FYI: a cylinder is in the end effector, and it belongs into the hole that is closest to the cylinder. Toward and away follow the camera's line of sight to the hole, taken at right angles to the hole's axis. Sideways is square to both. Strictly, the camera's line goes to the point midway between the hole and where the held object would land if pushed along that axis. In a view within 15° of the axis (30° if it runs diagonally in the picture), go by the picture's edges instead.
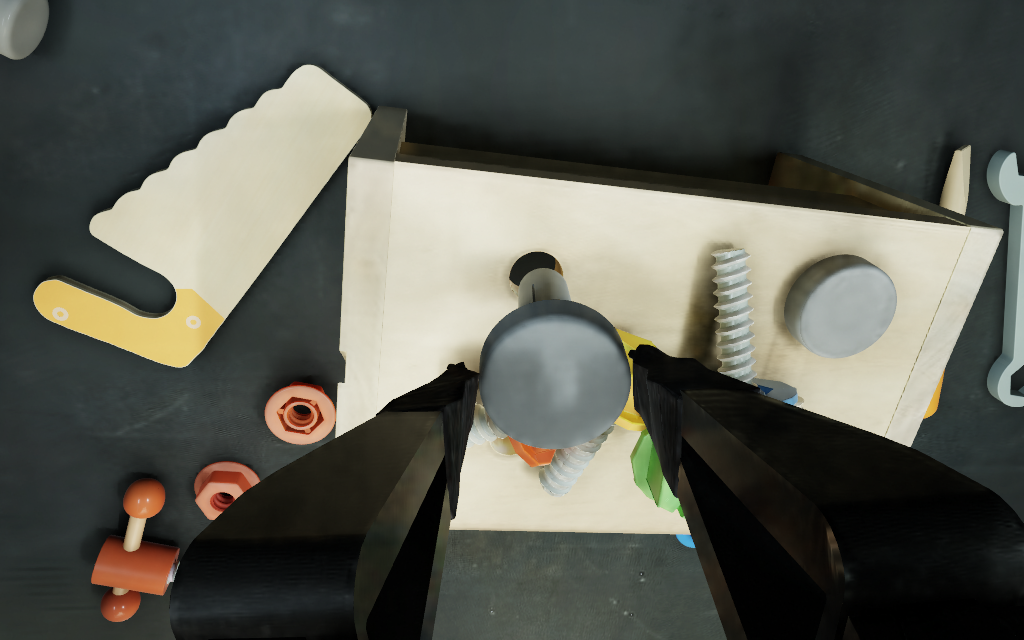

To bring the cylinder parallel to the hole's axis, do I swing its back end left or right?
right

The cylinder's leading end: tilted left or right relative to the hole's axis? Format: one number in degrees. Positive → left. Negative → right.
-7
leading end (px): [543, 290]
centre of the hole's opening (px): [536, 277]
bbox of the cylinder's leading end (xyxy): [518, 267, 567, 313]
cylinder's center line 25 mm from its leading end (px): [547, 328]
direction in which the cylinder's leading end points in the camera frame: [-0.01, -0.41, 0.91]
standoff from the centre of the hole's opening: 1.1 cm
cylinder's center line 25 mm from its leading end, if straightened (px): [560, 327]
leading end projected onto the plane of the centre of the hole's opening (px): [536, 277]
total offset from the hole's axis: 0.0 cm
